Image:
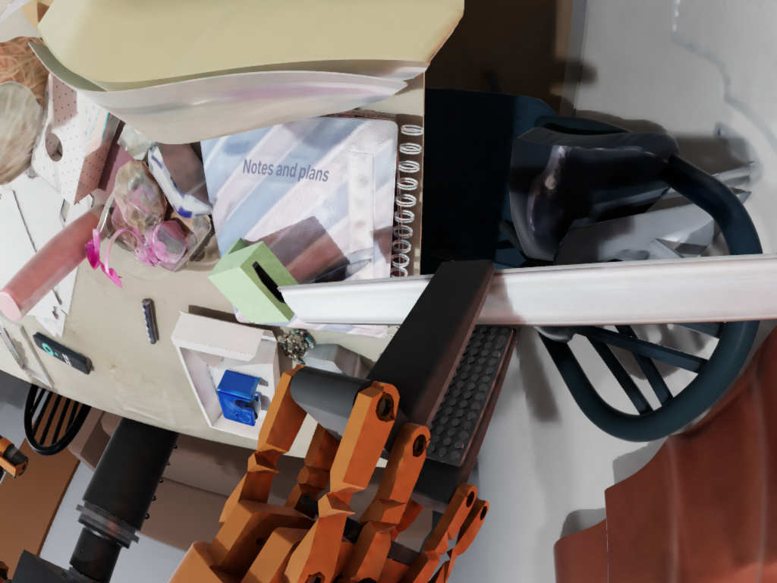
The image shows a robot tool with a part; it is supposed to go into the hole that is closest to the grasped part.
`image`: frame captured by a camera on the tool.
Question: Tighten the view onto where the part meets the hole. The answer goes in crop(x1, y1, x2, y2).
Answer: crop(210, 200, 430, 420)
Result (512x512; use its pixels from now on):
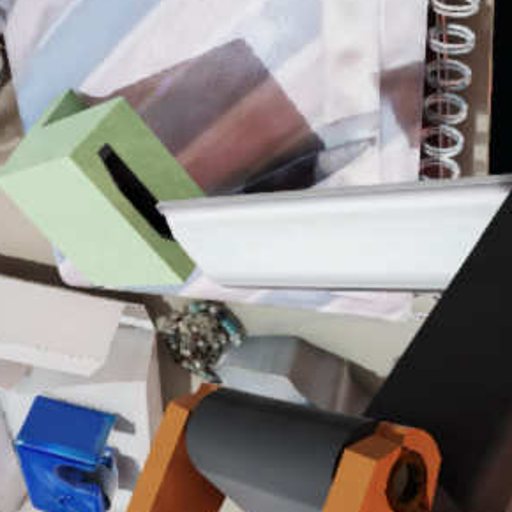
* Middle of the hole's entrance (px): [143, 201]
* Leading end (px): [190, 249]
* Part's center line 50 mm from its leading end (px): [337, 246]
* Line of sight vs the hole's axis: 31°
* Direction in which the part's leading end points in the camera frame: [-0.80, 0.04, 0.59]
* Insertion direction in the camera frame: [-0.74, 0.08, 0.67]
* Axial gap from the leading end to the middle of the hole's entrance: 30.5 mm
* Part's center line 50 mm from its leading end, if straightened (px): [320, 238]
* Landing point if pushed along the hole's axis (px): [132, 254]
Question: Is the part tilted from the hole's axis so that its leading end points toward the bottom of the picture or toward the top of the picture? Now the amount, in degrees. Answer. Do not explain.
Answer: Up, 3°
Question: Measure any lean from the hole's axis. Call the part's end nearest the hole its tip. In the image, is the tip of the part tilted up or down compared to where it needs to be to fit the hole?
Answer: up
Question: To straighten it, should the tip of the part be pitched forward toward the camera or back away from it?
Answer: The tip should be pitched back away from the camera.
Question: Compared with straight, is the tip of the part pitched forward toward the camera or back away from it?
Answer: The tip is pitched forward toward the camera.
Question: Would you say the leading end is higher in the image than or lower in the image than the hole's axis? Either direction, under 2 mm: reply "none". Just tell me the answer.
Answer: Lower
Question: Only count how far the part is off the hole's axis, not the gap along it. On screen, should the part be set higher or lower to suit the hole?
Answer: higher
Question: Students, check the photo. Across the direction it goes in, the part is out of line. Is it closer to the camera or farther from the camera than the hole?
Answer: Closer
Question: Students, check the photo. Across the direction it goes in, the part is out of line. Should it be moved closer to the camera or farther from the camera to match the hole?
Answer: Farther
